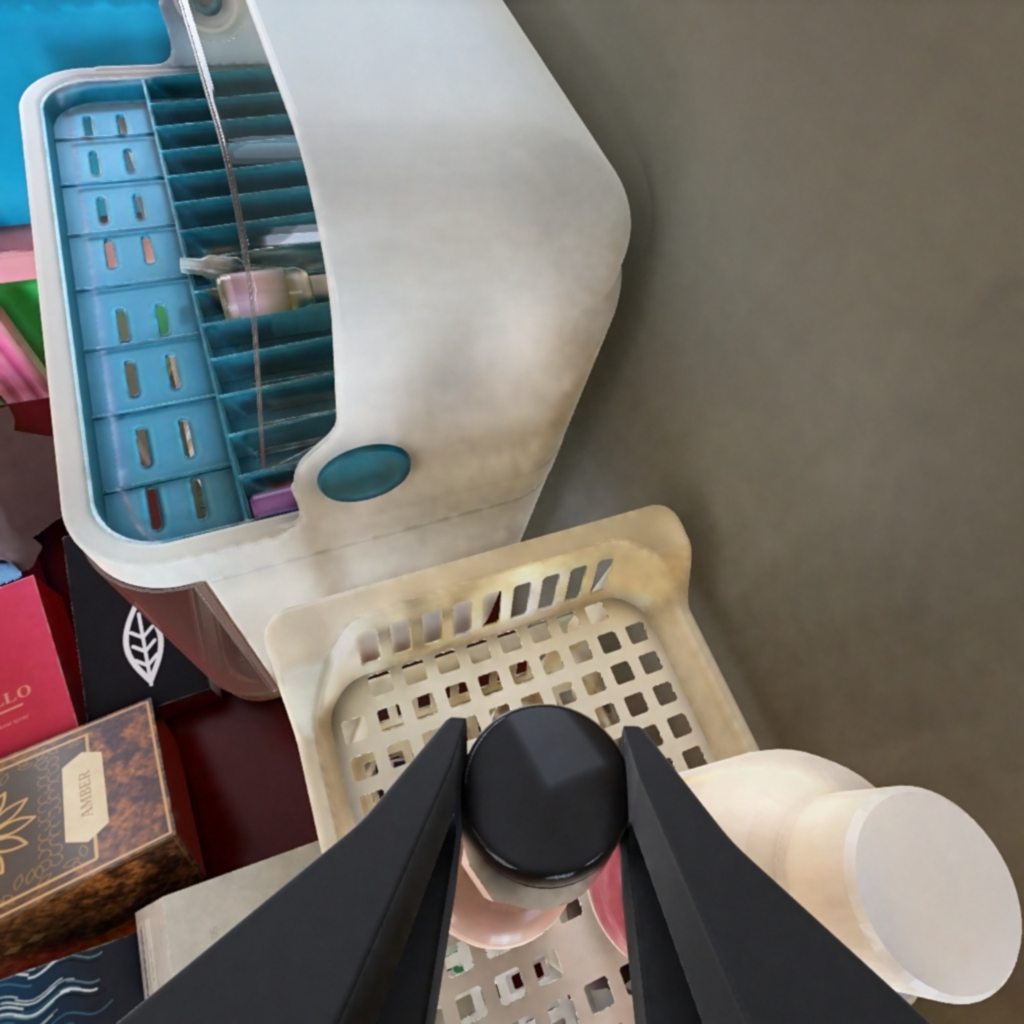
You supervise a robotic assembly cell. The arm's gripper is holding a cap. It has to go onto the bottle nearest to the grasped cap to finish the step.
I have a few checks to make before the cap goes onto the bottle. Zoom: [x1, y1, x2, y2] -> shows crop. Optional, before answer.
[370, 640, 630, 900]
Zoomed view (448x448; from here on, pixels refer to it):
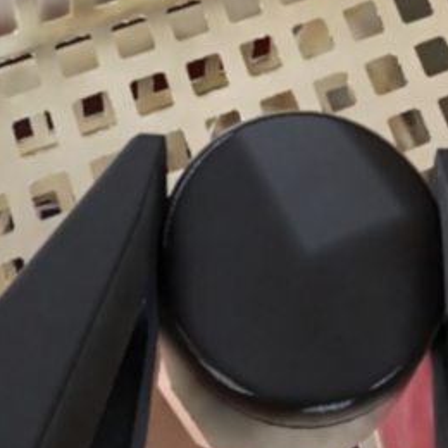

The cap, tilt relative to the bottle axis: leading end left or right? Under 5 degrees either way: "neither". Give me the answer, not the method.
right

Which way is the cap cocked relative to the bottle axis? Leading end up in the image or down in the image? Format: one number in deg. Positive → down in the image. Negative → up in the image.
14

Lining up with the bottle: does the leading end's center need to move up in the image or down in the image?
down

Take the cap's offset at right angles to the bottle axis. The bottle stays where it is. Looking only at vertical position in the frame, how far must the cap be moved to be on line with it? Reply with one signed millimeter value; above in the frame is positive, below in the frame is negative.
-4 mm

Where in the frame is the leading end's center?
[287, 314]

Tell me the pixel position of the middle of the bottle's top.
[256, 359]

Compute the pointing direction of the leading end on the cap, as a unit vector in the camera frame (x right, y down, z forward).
[0.01, 0.66, 0.75]

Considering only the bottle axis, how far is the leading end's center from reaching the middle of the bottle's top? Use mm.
Unclear when looking along the axis: about 17 to 34 mm. A side view would settle it.

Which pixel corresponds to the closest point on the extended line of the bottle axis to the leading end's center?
[306, 358]

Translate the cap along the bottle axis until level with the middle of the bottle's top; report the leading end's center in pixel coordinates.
[241, 323]

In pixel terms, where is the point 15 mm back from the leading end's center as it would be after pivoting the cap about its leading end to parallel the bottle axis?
[320, 307]
